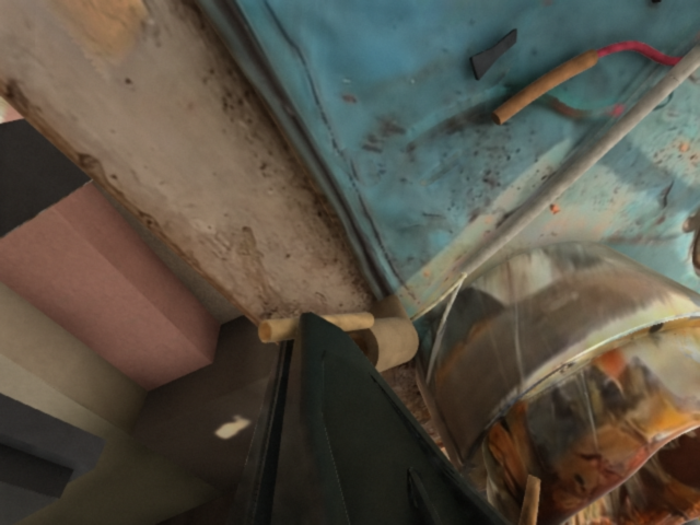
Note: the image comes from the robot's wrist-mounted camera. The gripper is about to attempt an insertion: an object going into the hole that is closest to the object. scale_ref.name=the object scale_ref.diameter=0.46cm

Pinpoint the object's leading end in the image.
(367, 320)

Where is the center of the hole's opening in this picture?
(354, 349)

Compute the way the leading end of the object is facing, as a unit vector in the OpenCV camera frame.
[0.62, 0.08, 0.78]

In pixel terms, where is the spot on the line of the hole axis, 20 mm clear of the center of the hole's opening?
(311, 359)

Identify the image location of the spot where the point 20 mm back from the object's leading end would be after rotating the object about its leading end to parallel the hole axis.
(325, 324)

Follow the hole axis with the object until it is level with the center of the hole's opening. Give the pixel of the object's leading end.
(370, 319)

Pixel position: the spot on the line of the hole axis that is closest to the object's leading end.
(351, 350)

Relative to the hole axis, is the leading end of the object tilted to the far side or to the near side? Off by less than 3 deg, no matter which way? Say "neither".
near side

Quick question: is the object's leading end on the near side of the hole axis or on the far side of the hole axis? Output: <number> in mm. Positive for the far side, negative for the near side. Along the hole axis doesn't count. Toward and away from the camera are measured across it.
-7

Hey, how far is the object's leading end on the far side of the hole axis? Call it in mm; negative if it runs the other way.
-7

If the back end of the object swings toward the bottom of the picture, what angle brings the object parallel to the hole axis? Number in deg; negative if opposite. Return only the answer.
0

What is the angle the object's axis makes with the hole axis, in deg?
5
